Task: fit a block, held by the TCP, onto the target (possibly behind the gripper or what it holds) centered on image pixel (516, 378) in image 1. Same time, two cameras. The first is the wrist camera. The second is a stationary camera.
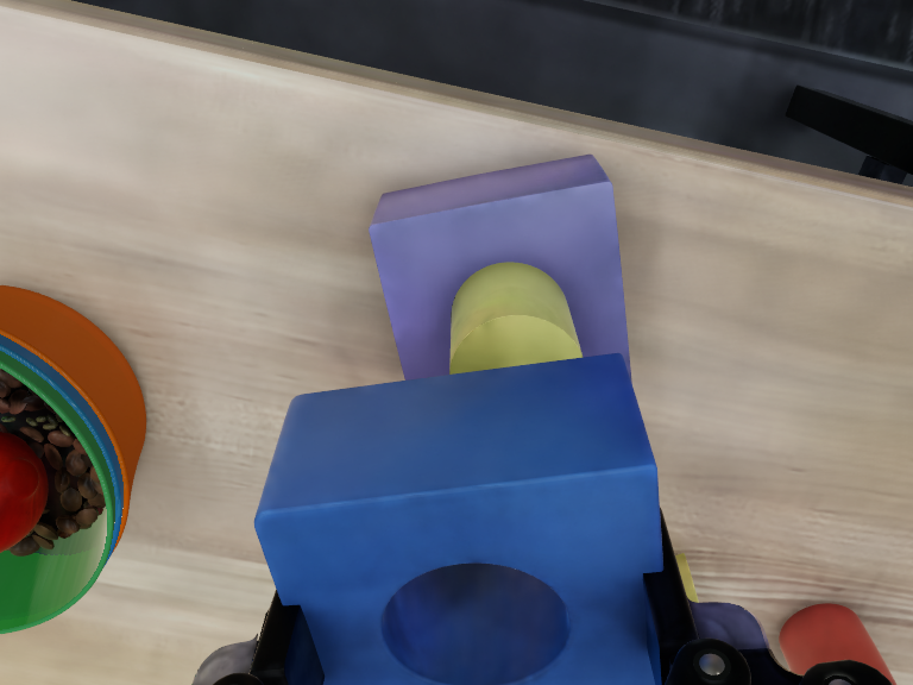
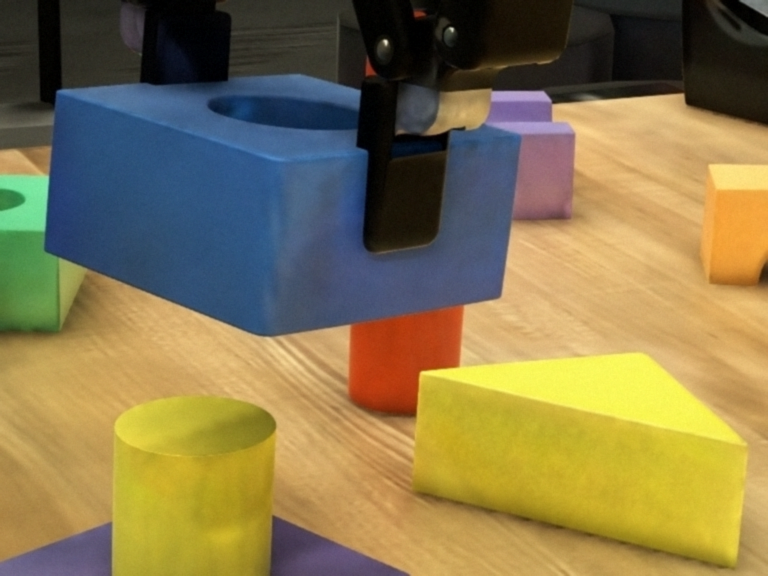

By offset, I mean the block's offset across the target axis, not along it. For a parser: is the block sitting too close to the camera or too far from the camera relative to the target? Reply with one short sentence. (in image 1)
It is too far from the camera.
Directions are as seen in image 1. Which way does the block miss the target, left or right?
left
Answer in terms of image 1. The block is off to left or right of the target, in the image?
Left
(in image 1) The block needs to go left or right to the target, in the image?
Right
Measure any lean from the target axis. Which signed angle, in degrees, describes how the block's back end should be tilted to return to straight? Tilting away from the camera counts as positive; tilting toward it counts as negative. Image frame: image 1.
-6°
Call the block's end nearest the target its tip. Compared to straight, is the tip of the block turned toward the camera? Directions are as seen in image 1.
Yes
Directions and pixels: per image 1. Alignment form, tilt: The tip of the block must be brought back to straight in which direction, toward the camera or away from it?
The tip must be brought back 6° away from the camera.
